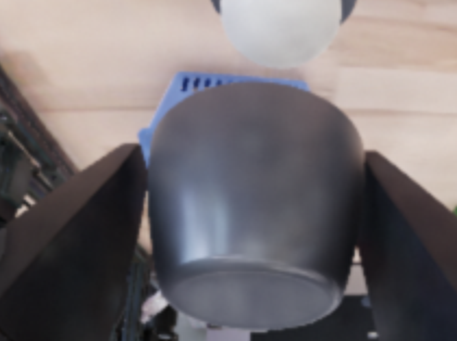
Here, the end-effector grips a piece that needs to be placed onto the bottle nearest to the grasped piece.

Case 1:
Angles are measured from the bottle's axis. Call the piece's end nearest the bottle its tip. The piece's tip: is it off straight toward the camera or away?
Away, by 11°.

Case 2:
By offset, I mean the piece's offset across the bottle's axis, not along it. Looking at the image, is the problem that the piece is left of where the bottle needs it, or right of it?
It's left of it.
